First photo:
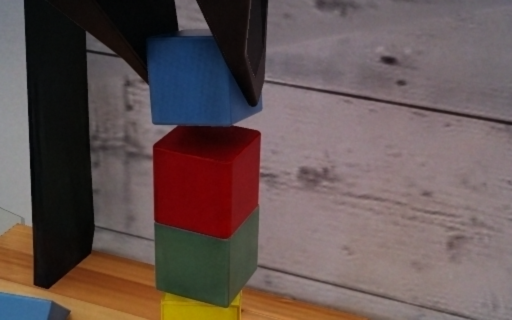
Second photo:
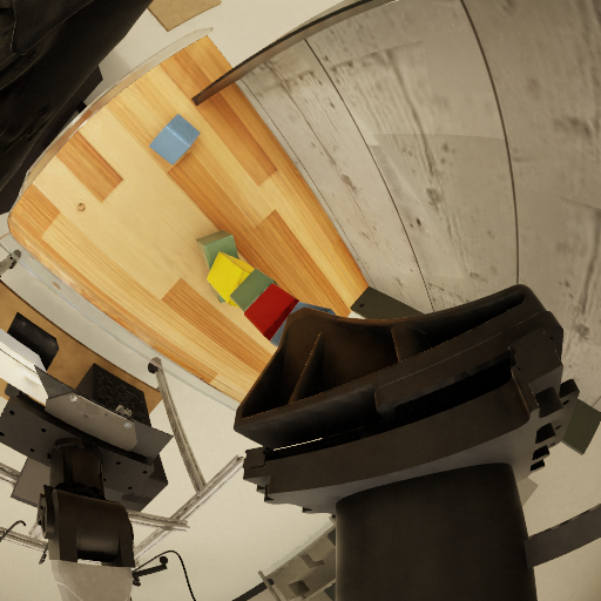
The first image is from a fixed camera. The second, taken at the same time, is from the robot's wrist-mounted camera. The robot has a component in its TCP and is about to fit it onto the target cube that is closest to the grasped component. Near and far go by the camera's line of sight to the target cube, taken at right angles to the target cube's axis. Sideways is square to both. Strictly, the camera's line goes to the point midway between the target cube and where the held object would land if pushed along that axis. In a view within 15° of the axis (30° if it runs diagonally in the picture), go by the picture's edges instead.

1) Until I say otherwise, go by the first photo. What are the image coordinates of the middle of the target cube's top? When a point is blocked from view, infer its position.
[208, 138]

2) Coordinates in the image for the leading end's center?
[208, 118]

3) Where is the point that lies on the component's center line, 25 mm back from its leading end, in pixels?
[204, 44]

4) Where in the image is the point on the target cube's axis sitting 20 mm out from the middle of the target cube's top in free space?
[208, 83]

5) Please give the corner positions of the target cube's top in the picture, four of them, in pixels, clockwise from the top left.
[149, 146], [188, 115], [264, 130], [230, 163]

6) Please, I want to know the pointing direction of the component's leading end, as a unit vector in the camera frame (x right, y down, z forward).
[0.05, 0.98, 0.21]

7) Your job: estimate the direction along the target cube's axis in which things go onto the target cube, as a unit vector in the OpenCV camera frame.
[-0.03, 0.90, 0.44]

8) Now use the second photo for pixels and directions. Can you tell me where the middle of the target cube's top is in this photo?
[292, 329]

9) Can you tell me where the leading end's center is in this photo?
[299, 335]

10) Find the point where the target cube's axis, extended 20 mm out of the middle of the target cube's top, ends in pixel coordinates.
[311, 345]

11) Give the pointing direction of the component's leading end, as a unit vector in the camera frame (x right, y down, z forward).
[-0.56, -0.13, 0.82]

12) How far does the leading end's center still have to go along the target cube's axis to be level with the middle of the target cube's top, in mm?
7.4 mm

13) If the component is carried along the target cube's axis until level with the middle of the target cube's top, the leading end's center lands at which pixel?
[292, 329]

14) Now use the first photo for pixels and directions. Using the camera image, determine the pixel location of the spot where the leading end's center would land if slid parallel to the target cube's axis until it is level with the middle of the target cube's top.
[208, 138]

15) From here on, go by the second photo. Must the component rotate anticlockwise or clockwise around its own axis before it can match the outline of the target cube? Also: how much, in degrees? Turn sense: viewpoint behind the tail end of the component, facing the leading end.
Clockwise, 1°

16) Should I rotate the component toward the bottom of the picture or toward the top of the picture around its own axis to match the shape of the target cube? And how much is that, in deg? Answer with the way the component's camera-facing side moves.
Up, 1°

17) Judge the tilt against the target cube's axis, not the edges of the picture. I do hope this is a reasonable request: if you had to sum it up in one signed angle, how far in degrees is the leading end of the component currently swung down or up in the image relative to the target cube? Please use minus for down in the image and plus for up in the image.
-11°

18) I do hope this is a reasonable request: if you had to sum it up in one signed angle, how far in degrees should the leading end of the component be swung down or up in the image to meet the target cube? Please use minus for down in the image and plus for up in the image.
+11°

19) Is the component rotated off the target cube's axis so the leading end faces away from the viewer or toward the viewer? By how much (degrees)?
Away, 9°

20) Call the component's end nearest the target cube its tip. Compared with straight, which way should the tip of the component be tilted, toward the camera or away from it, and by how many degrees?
Toward the camera, 9°
